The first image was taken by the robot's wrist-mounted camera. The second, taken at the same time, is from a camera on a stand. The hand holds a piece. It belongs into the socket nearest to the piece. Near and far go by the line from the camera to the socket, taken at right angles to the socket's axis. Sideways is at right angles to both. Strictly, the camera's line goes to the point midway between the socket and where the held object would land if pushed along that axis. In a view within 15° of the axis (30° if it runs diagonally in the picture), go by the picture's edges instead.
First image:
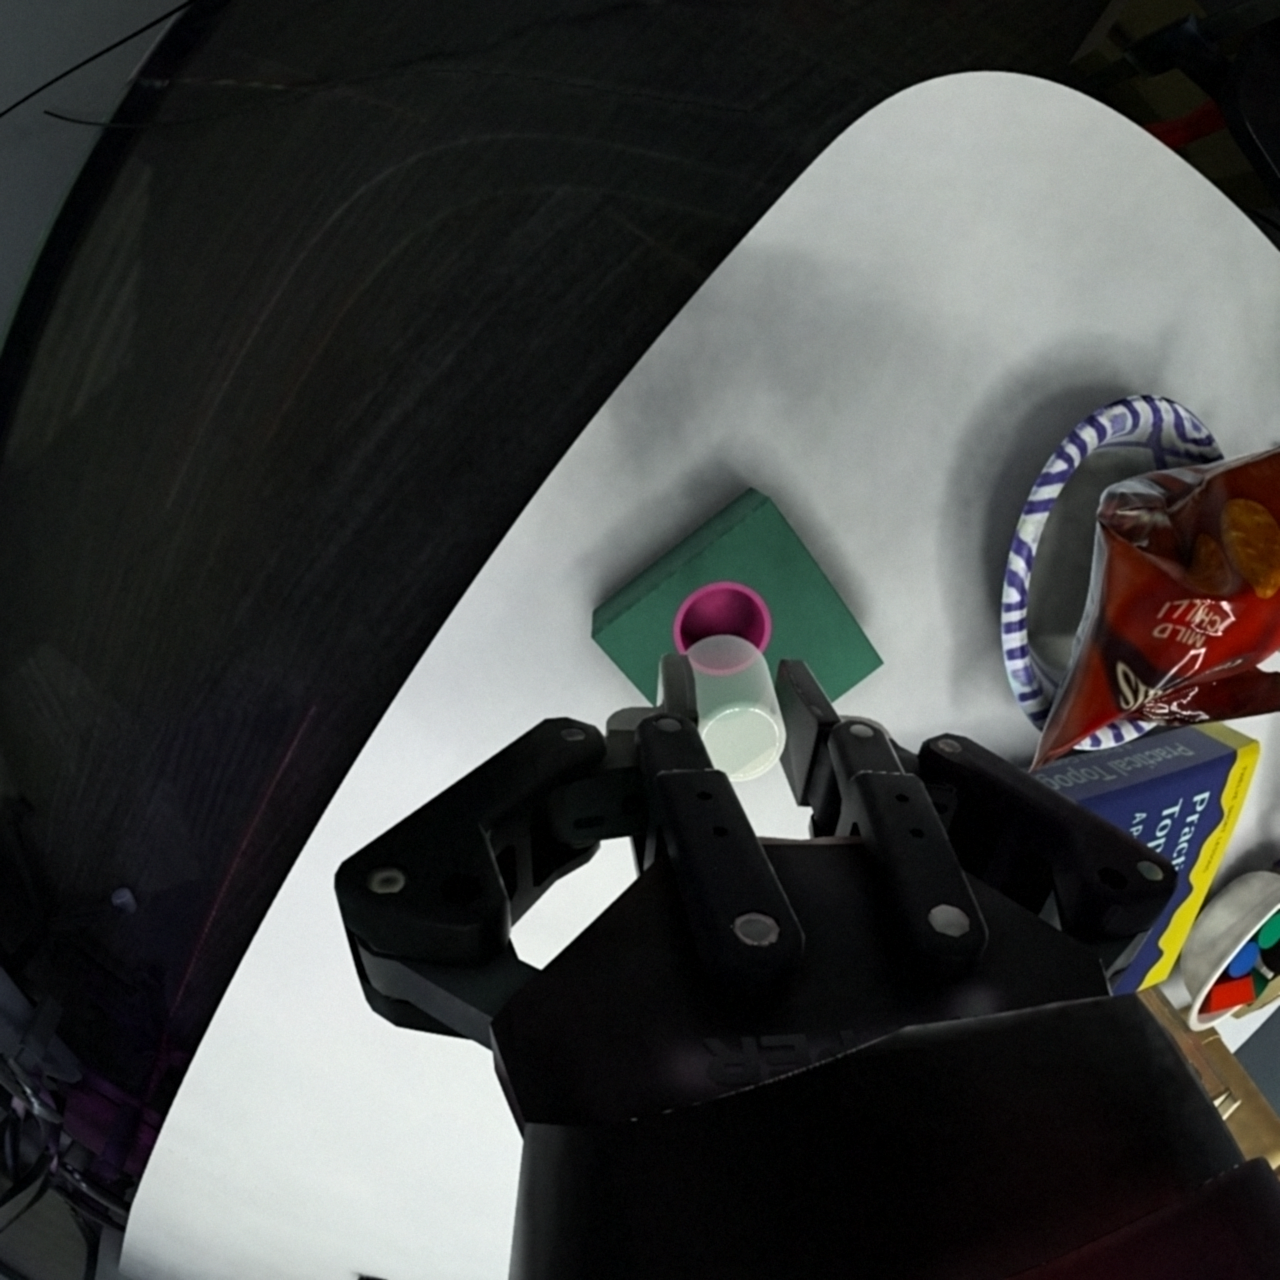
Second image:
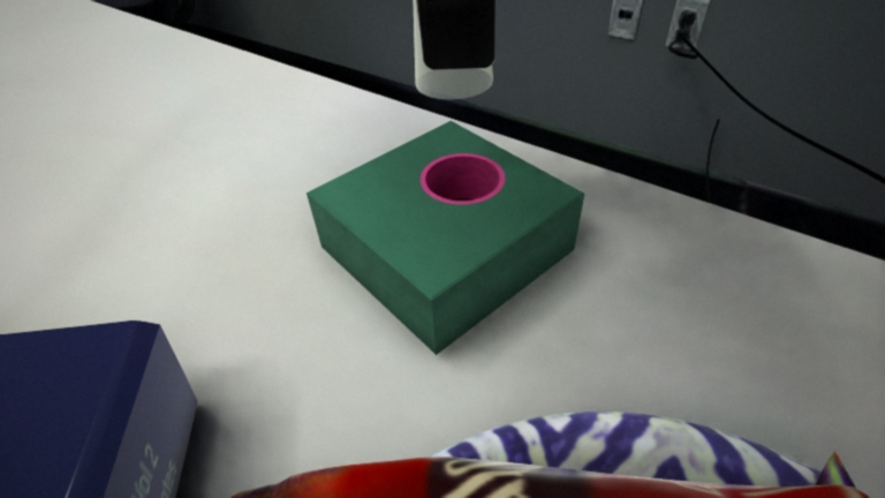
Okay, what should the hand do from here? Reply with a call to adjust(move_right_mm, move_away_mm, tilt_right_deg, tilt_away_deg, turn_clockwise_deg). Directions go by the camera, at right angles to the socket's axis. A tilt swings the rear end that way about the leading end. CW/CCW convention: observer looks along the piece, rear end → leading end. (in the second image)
adjust(2.3, -6.4, 2, -2, 0)
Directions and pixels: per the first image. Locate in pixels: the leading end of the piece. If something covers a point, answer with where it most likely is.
(721,679)
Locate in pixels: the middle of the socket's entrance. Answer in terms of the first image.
(723,629)
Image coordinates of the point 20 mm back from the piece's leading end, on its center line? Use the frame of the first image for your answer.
(731,713)
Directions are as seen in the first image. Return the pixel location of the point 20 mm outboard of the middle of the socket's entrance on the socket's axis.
(734,651)
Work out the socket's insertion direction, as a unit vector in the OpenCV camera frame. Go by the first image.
[-0.05, -0.35, 0.94]
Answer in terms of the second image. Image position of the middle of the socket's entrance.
(462,177)
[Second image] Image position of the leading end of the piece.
(454,82)
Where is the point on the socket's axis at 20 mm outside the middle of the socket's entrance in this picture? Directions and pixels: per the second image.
(461,132)
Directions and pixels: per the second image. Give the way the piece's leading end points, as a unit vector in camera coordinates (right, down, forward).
[0.07, 0.74, 0.67]
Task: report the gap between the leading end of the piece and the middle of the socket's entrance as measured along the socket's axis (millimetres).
36.0
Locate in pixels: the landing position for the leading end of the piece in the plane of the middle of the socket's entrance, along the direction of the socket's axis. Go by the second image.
(456,167)
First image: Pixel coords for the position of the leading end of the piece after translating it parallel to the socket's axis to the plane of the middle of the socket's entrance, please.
(703,635)
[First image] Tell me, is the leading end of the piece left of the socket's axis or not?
yes
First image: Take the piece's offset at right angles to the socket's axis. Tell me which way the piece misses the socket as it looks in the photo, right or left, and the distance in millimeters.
Left, 6.7 millimeters
